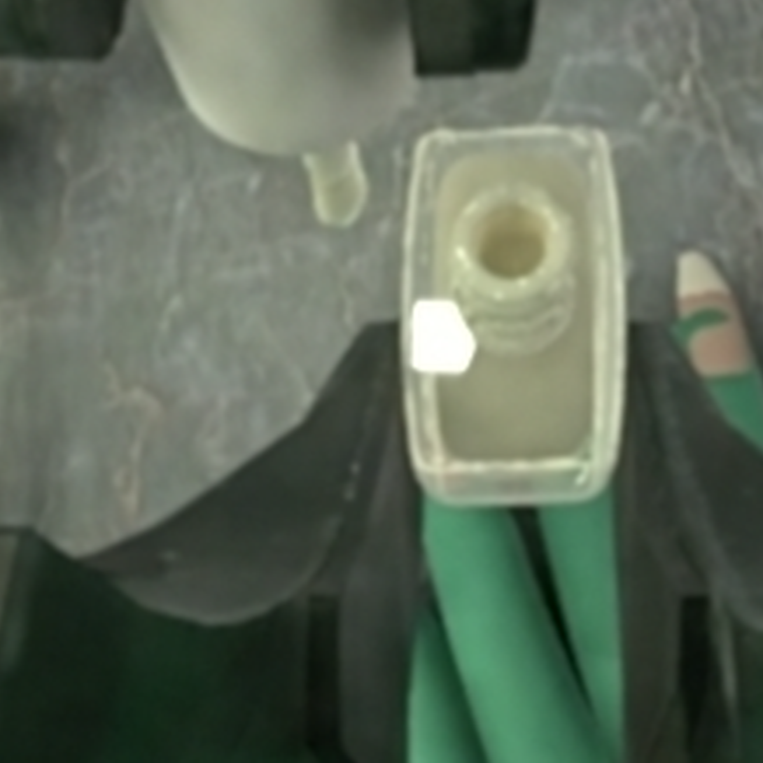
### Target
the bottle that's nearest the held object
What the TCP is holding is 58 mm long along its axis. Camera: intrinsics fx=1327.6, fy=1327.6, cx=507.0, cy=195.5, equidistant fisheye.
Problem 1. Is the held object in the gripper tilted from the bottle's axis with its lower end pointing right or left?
Left
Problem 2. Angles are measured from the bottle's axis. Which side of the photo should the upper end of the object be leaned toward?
The left.
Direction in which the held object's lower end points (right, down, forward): [-0.01, 0.39, 0.92]
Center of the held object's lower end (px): [345, 212]
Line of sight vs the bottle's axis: 18.0°
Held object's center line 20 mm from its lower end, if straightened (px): [301, 111]
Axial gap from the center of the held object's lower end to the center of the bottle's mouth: 12 mm
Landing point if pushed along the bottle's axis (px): [364, 256]
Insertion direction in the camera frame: [0.03, 0.34, 0.94]
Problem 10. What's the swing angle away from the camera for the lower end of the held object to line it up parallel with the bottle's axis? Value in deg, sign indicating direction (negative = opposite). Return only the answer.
2.7
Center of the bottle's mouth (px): [511, 240]
